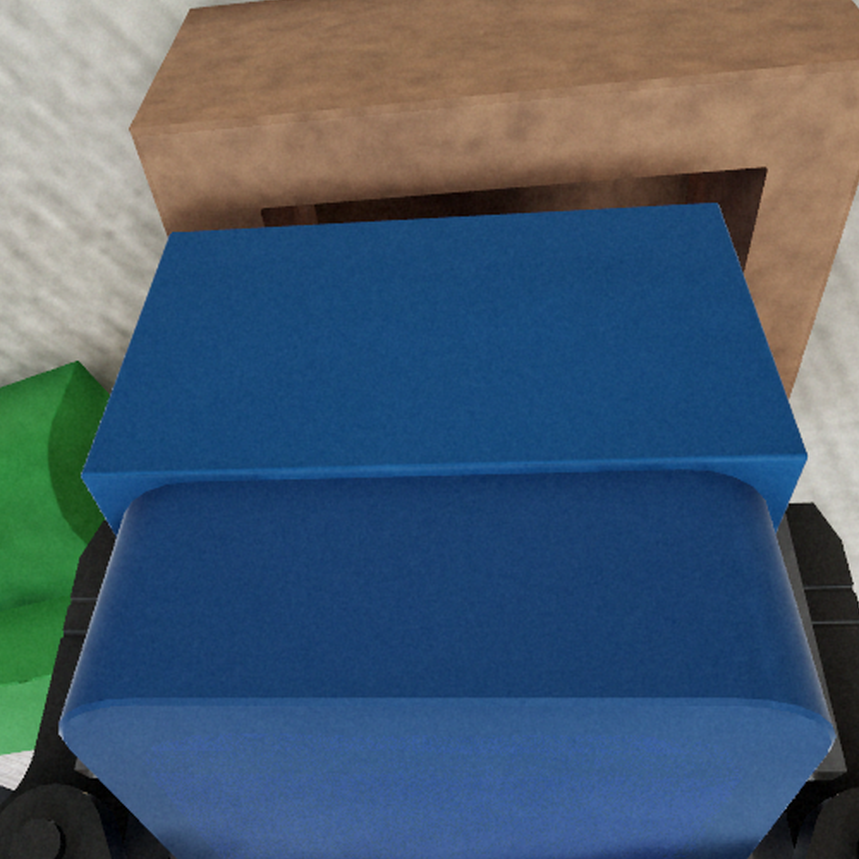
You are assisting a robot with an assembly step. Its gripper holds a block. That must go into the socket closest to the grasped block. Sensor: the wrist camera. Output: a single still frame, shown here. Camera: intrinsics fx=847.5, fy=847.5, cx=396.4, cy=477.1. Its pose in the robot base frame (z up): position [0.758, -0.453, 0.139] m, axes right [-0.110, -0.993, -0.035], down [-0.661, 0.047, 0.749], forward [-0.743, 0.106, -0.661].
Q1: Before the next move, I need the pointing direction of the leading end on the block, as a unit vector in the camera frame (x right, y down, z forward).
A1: [0.04, -0.77, 0.64]

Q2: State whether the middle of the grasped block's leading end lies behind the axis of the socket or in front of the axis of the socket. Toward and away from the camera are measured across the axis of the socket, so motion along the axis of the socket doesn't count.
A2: In front

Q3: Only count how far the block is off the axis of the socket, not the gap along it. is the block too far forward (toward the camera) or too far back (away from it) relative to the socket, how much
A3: too far forward, 5.9 mm

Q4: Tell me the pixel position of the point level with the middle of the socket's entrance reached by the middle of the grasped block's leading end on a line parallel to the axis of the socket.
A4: [447, 351]

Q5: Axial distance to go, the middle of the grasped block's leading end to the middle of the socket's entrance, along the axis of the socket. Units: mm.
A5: 12.9 mm

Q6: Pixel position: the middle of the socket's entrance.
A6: [509, 377]

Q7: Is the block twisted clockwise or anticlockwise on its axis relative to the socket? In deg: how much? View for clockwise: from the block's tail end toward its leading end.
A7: Clockwise, 1 deg

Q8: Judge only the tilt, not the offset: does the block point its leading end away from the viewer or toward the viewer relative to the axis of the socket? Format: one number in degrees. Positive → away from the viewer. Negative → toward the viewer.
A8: -2

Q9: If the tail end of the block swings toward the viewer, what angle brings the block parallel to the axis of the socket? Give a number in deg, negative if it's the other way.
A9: 2

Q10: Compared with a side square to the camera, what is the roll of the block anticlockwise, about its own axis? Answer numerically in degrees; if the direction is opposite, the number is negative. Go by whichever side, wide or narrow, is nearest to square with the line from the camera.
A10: 3

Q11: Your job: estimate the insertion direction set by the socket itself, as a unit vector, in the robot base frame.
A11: [0.00, 0.00, -1.00]

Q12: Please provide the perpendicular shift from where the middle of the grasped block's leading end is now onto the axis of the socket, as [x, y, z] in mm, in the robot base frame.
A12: [-5.9, -9.3, 0.0]

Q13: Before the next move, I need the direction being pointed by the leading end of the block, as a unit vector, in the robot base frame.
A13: [0.03, -0.01, -1.00]

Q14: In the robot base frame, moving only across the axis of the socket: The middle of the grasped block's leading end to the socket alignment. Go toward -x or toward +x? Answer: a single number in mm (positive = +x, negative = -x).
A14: -5.9

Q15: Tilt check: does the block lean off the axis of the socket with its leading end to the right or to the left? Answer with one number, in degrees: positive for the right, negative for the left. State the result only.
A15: 1

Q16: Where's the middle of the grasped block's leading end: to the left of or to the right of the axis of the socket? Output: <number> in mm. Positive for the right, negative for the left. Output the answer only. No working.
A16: -9.3

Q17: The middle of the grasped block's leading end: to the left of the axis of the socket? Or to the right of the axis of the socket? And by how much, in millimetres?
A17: Left, 9.3 mm

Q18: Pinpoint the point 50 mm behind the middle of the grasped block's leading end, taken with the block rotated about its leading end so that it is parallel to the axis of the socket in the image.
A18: [449, 749]

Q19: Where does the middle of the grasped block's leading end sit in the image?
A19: [447, 410]

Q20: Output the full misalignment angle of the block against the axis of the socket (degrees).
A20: 2 deg
